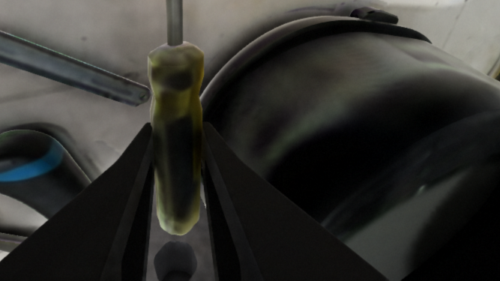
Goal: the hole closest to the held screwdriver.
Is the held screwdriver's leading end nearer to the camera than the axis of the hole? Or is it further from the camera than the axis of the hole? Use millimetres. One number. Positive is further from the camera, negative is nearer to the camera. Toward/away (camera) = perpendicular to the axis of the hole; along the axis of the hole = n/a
-2
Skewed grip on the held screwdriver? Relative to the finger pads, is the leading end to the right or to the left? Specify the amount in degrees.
0.2 degrees right
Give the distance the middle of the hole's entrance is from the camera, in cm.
18.8 cm
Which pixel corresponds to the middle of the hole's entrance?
[175, 262]
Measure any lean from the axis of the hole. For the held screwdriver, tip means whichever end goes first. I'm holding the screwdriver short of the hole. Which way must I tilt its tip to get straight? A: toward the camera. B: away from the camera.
B
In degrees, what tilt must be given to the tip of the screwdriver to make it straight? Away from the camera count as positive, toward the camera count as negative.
+4.4°
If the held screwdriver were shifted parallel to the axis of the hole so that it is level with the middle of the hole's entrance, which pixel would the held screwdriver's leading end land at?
[179, 265]
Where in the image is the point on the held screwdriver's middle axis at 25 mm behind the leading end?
[177, 184]
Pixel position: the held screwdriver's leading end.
[178, 223]
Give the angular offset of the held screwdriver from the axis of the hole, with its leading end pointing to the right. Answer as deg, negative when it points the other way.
-0.6
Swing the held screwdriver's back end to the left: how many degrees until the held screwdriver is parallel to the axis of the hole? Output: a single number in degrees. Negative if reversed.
0.6
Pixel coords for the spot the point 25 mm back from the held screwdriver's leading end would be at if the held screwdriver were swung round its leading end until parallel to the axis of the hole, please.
[176, 188]
